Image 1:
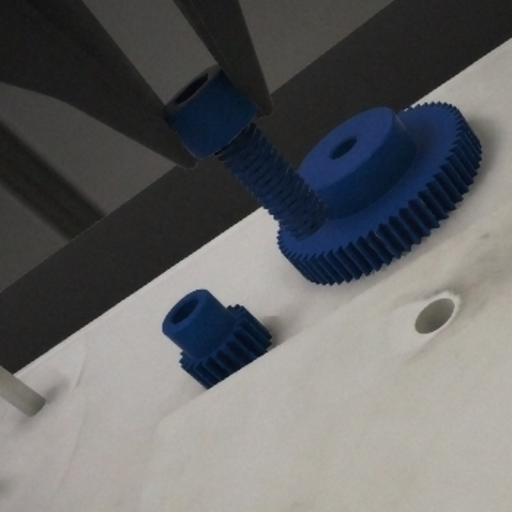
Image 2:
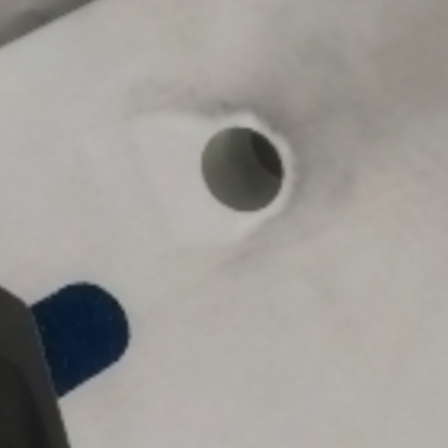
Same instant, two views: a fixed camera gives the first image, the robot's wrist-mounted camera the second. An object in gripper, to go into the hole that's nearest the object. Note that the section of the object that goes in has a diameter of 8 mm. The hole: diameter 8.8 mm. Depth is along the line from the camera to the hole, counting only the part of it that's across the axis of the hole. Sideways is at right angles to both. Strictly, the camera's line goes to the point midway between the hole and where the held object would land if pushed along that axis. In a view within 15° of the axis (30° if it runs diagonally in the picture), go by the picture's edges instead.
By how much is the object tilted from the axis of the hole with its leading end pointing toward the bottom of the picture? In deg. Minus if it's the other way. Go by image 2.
0
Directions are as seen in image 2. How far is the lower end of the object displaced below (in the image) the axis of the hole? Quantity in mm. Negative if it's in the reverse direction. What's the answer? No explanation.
+7.1
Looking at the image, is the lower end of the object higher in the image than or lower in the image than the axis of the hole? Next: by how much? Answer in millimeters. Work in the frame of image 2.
lower, 7.1 mm
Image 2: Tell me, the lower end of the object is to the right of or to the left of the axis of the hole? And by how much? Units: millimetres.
left, 1.2 mm
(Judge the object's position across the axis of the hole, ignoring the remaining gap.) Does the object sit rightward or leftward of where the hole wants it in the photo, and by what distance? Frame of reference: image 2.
Leftward, 1.2 mm
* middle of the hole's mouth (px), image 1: [434, 315]
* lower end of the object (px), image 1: [311, 223]
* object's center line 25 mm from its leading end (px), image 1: [203, 106]
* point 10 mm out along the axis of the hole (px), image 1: [404, 280]
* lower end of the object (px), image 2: [90, 324]
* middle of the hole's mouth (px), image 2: [241, 169]
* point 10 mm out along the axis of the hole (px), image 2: [202, 192]
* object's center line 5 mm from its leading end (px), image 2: [63, 340]
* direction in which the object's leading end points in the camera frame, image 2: [0.57, -0.14, 0.81]
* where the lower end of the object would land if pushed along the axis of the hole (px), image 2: [228, 233]
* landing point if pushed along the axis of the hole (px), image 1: [417, 344]
